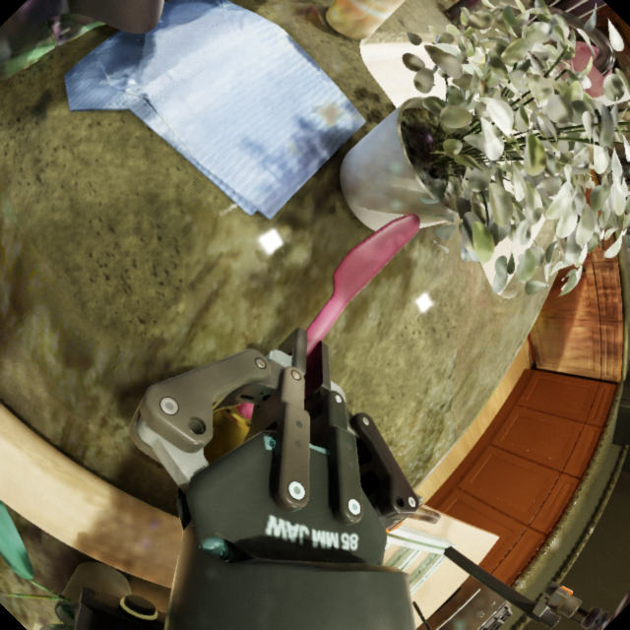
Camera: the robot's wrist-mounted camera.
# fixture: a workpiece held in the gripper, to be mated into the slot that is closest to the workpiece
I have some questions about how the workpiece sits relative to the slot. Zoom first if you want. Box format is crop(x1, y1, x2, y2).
crop(200, 380, 300, 480)
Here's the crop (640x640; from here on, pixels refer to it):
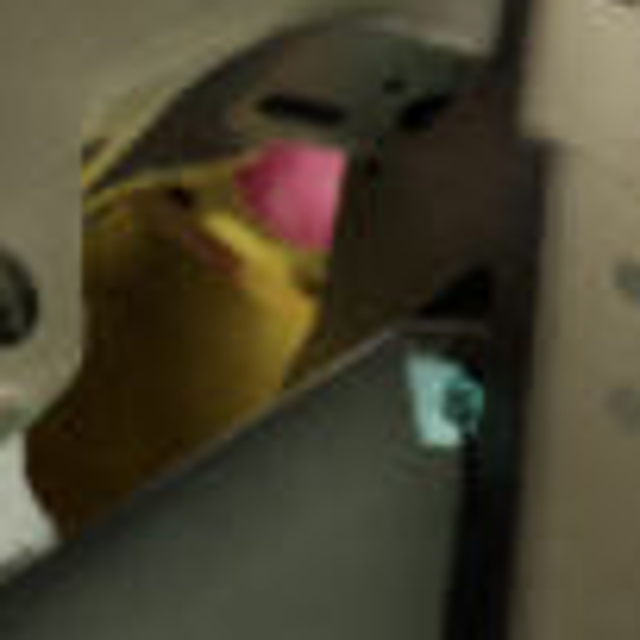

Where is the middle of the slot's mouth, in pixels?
[257, 250]

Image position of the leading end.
[273, 234]

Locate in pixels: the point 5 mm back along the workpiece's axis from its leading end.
[302, 199]

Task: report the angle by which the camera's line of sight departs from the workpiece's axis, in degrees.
67

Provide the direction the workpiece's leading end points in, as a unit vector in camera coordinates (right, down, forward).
[-0.63, 0.77, -0.02]

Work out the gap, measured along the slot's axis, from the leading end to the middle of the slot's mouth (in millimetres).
2.3

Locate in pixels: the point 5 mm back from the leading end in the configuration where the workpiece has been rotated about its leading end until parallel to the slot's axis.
[304, 196]

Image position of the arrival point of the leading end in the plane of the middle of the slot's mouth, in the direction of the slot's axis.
[259, 251]

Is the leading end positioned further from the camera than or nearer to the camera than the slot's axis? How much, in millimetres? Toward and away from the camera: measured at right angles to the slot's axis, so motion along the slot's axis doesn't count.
Hard to tell from this view: probably between 3.0 mm nearer and 10.0 mm further. A closer look or another angle would help.

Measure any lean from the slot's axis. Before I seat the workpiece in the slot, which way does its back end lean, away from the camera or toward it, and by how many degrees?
Toward the camera, by 12 degrees.

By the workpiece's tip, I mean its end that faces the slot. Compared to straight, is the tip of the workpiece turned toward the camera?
No
